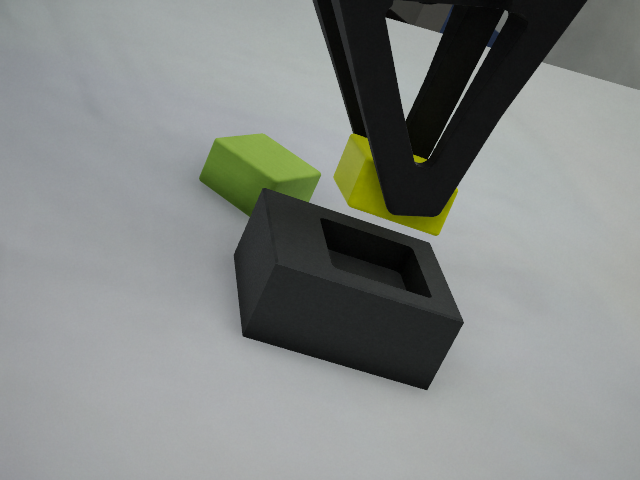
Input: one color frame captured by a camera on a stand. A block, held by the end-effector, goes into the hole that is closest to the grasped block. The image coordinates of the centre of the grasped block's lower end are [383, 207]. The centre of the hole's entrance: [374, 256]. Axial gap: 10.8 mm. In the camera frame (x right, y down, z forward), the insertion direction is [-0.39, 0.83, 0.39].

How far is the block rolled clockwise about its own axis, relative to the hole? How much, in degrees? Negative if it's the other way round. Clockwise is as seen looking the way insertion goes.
2
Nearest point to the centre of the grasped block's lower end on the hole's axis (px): [390, 224]
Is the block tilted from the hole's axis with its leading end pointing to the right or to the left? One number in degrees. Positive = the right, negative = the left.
3
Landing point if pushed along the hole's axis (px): [368, 238]
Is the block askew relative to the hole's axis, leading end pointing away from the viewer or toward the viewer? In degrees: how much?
7 degrees toward
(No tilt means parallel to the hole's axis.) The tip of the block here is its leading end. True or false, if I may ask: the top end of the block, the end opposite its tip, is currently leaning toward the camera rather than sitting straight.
False
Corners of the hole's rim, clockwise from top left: [319, 216], [412, 247], [433, 299], [332, 267]
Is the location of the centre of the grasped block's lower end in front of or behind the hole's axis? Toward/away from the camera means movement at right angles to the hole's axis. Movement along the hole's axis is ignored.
Behind
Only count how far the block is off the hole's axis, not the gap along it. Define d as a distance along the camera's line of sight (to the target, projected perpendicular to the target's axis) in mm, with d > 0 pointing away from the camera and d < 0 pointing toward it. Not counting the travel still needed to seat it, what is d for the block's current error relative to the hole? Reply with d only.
10.5
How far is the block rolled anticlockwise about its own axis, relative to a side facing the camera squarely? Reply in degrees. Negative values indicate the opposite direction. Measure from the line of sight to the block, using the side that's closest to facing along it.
17
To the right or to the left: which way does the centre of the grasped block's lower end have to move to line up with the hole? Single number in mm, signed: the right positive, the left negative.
3.8
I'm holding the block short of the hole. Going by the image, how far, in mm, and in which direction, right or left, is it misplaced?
3.8 mm, left
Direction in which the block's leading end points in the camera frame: [-0.37, 0.89, 0.26]
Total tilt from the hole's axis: 8 degrees
